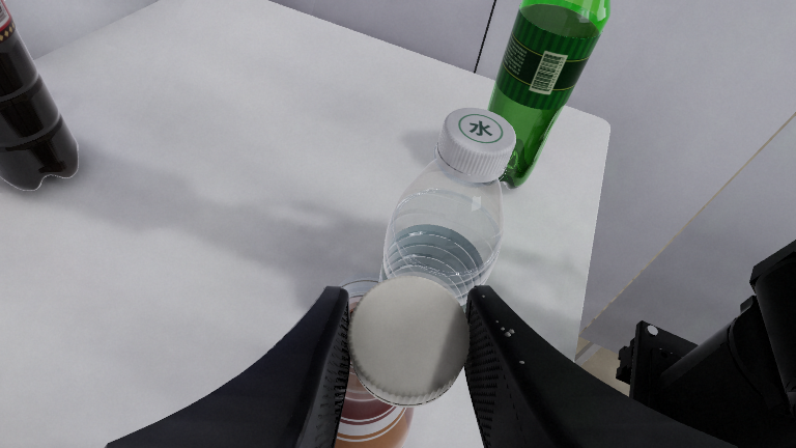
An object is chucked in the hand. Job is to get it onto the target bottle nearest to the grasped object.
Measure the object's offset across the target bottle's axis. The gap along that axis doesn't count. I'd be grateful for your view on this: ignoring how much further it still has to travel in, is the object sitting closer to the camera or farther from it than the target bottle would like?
closer

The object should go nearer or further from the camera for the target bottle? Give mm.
Further, 14 mm.

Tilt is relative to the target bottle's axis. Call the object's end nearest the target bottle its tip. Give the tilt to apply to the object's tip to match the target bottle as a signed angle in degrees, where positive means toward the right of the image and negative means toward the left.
-4°

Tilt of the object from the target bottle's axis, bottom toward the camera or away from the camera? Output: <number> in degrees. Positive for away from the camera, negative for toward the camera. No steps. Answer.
+11

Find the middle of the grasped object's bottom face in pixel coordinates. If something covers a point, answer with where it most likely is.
[406, 347]

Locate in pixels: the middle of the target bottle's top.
[370, 305]

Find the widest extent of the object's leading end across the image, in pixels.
114 px

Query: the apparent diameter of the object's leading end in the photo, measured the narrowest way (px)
112 px

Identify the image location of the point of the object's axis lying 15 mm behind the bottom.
[408, 331]

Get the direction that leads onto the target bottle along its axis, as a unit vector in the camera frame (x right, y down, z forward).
[-0.13, 0.64, 0.76]

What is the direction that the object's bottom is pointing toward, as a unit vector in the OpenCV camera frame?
[-0.01, 0.50, 0.87]

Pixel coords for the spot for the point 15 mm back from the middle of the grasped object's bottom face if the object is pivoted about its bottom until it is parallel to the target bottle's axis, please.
[415, 321]

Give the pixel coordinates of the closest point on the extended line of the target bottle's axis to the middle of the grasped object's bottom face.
[372, 293]

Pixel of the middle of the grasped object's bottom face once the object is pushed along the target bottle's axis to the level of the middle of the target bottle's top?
[403, 358]
